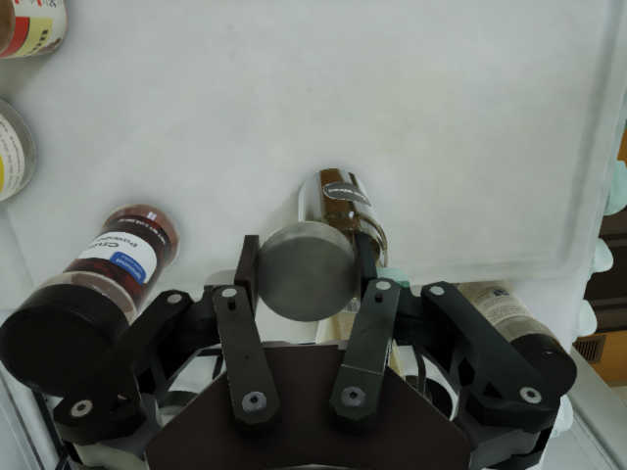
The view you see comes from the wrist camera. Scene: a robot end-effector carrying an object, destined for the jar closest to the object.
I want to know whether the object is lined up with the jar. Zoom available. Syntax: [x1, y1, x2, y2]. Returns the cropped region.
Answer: [180, 80, 470, 370]
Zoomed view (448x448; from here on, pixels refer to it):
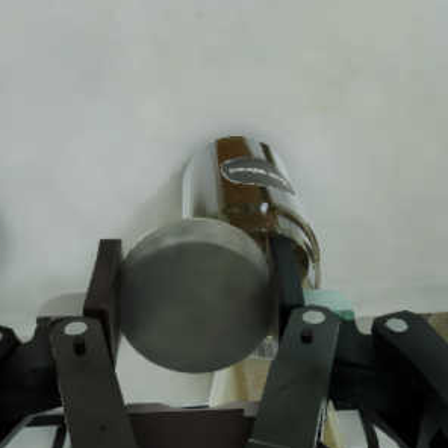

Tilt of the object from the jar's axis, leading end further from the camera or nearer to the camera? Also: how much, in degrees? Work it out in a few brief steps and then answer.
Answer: If it were straight, the object would be seen about 29° from end-on
It's seen about 31° from end-on
Its rear end leans 31 - 29 = 2° further from the camera, so its leading end points nearer to the camera
Answer: Nearer, 2°

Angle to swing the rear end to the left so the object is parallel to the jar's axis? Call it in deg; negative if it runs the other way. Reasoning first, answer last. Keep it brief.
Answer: Leading end at [195, 286]
10 mm back along its center line: [195, 304]
If it were straight, that would be at [196, 303]
The difference has a component of 0.9 px to the left
At about 3.53 px/mm, that's 0.9 / 3.53 = 0.3 mm
Its rear end leans asin(0.3 / 10) = 2° that way, so its leading end points to the right
Answer: -2

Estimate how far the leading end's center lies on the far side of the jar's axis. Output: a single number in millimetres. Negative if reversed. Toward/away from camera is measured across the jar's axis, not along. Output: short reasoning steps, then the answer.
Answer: Leading end at [195, 286], jar at [256, 283]
Gap along the axis ≈ 2.5 mm
Pushed straight on, it lands at [195, 282]
Its miss has a component of 9.3 px nearer to the camera
Scale that way ≈ 2.93 px/mm
Offset = 9.3 / 2.93 = 3.2 mm
Answer: -3.2

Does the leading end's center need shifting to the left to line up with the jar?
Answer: No

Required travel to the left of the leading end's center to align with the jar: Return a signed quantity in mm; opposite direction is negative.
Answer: -17.9

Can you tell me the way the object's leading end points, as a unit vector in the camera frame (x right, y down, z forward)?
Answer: [-0.01, -0.45, 0.89]

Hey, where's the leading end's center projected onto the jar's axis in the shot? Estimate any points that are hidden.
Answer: [256, 287]
